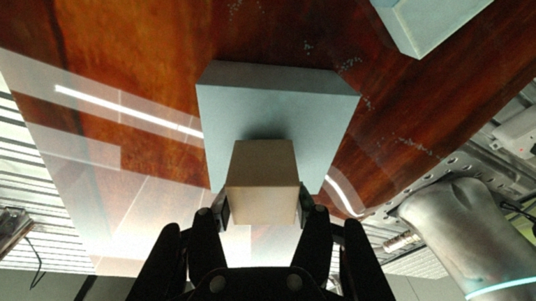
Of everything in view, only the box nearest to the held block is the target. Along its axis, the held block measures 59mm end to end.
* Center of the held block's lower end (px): [264, 160]
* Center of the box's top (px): [272, 153]
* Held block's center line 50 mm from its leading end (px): [263, 199]
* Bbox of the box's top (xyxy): [194, 83, 361, 194]
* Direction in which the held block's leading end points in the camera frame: [0.00, -0.63, 0.78]
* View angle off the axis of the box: 41°
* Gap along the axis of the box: 8.2 mm
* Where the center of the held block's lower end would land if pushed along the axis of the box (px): [263, 155]
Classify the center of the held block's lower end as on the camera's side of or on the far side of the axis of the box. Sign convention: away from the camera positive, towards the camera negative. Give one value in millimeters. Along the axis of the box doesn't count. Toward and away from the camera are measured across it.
+1.0
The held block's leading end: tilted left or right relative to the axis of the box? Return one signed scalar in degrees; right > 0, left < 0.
+3
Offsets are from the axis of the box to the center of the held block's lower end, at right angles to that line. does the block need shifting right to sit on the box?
yes
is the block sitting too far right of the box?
no
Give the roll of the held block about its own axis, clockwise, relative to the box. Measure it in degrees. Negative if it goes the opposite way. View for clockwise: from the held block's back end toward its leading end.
-6
